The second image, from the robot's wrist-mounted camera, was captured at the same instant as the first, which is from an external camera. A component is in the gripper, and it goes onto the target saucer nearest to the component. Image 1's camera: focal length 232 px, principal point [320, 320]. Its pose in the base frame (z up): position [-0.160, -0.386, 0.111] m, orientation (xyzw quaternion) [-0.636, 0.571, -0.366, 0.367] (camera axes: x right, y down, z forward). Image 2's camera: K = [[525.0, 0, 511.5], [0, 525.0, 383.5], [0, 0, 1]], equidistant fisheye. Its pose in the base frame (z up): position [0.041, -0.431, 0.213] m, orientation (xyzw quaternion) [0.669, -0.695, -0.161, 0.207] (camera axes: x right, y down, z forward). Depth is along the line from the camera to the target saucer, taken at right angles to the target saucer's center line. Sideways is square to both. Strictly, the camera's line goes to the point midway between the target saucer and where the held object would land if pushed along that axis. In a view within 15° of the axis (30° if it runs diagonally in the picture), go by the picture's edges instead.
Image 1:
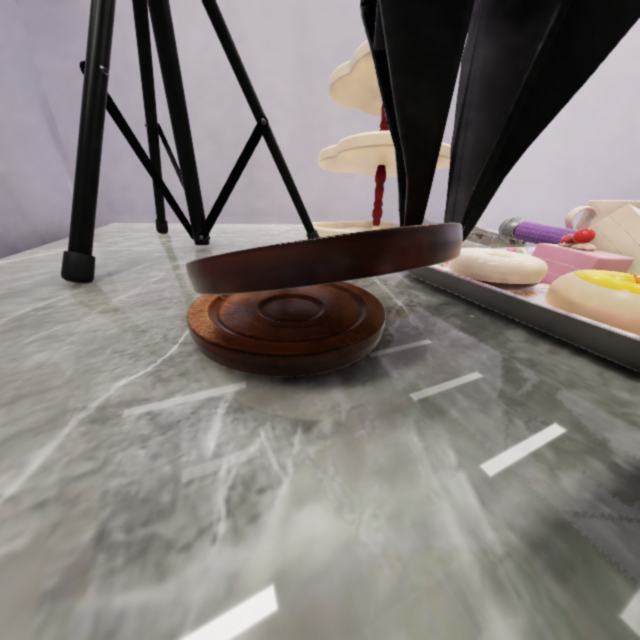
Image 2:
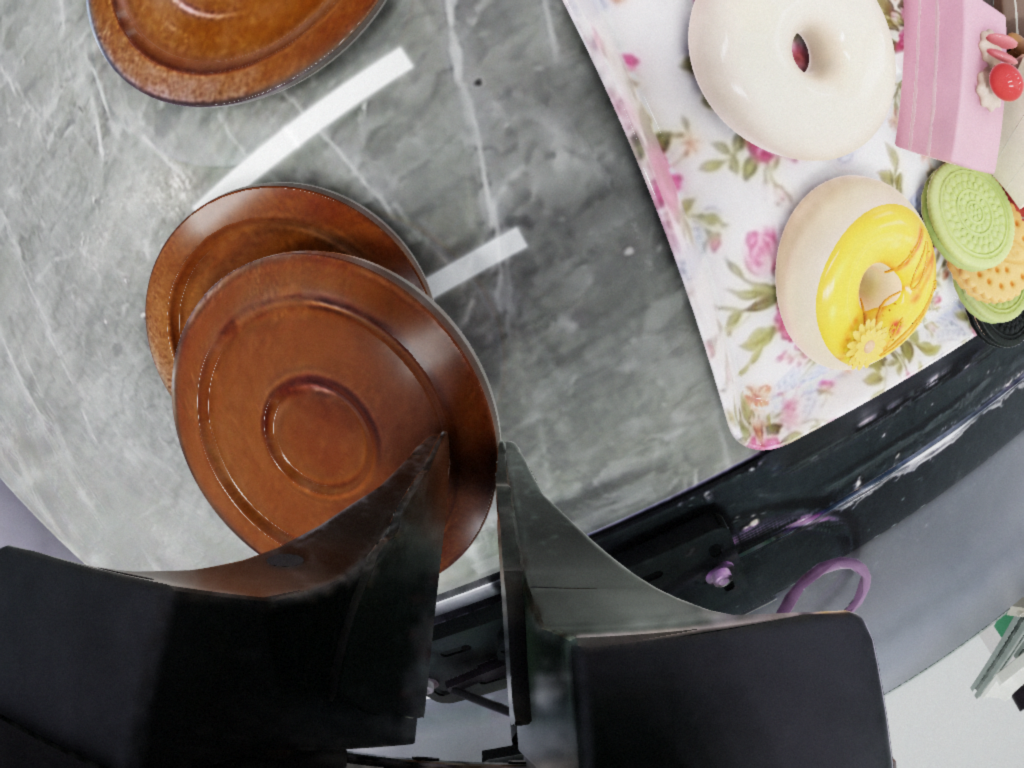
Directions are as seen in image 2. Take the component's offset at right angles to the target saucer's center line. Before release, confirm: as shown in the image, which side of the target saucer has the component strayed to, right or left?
Right
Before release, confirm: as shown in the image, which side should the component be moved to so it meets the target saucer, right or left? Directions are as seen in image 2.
Left
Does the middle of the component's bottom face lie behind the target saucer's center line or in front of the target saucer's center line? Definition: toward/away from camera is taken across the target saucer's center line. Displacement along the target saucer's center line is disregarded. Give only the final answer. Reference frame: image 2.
behind
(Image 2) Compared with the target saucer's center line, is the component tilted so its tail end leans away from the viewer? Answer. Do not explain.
no
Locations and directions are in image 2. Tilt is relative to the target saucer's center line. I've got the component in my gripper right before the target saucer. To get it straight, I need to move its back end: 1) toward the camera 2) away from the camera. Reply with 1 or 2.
2
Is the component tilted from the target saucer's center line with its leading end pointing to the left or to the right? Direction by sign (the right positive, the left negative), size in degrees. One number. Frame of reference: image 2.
16
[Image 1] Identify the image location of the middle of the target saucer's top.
[291, 300]
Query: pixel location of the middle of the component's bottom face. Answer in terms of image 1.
[323, 271]
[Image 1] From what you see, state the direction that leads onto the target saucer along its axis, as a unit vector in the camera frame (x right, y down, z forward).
[-0.05, 0.89, 0.46]
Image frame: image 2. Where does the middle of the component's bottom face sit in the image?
[326, 430]
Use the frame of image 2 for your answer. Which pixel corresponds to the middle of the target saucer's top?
[279, 347]
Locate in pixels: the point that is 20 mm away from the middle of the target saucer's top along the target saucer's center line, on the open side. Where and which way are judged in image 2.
[260, 376]
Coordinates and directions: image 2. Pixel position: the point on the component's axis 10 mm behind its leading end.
[312, 444]
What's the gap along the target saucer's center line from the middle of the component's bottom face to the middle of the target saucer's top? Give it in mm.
24 mm
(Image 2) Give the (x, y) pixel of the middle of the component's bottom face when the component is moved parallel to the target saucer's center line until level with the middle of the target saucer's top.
[341, 391]
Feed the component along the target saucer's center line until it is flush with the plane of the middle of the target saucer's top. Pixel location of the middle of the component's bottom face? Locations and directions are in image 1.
[321, 317]
